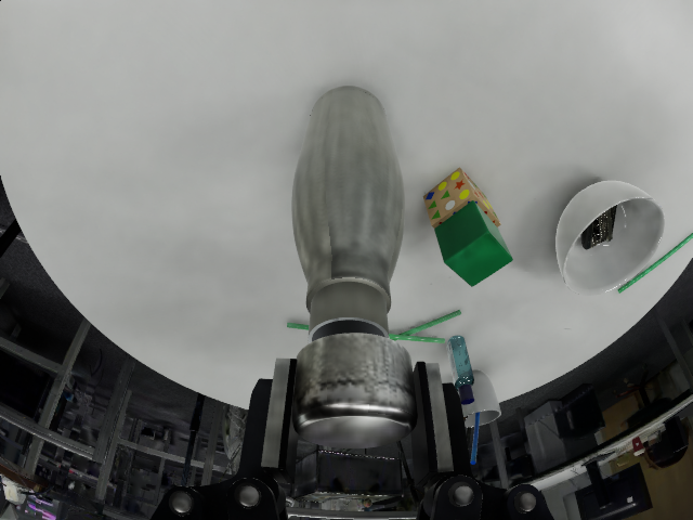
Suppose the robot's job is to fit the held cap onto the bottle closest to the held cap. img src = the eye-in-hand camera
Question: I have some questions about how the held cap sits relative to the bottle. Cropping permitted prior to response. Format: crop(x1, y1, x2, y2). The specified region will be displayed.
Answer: crop(270, 200, 560, 490)
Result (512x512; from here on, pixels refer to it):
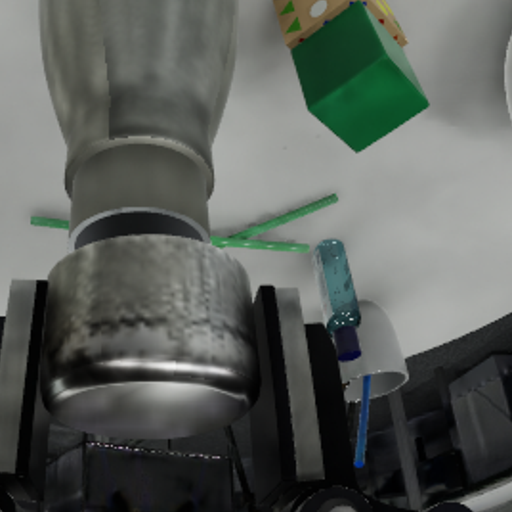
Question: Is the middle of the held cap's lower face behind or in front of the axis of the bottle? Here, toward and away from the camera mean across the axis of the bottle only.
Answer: in front
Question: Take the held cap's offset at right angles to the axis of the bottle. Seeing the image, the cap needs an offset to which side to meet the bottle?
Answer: The left
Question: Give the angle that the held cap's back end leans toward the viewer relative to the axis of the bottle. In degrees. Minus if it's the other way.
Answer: 0.5
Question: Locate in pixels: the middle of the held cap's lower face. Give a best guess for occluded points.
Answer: (147, 286)
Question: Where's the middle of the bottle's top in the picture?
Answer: (139, 250)
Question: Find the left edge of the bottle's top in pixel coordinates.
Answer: (67, 250)
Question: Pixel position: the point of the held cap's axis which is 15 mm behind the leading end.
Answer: (148, 356)
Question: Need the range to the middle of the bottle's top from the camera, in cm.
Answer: 13.9 cm
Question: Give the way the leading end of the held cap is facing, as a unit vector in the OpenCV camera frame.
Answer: [0.00, -0.68, 0.73]
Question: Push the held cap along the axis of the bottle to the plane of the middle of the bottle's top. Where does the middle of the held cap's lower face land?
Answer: (146, 222)
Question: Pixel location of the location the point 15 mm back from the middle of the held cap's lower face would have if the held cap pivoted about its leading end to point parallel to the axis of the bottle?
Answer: (148, 356)
